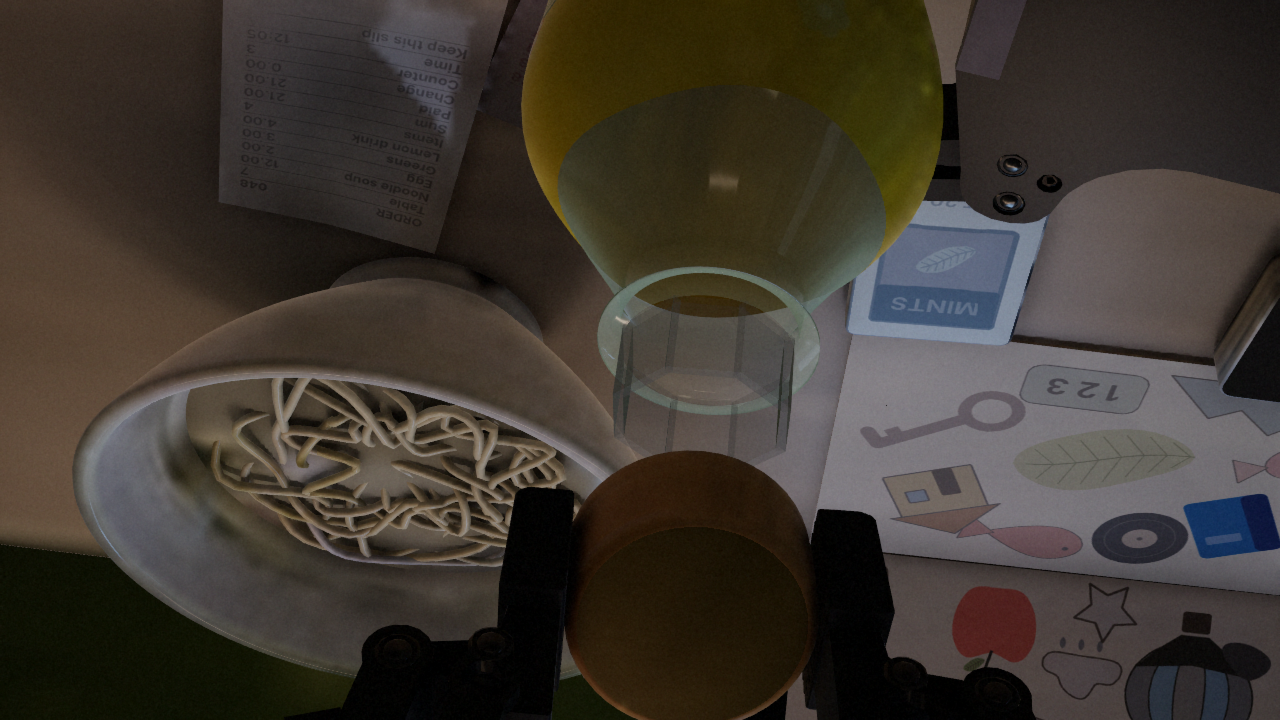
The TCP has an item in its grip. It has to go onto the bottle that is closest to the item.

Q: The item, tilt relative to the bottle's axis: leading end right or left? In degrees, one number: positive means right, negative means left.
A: -5
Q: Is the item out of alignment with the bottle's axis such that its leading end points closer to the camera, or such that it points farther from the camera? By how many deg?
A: Farther, 29 degrees
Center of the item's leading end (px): (687, 558)
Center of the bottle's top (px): (700, 423)
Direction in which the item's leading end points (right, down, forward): [0.00, -0.38, 0.92]
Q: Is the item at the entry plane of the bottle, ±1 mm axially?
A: No
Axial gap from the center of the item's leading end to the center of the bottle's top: 21 mm
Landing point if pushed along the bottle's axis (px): (700, 424)
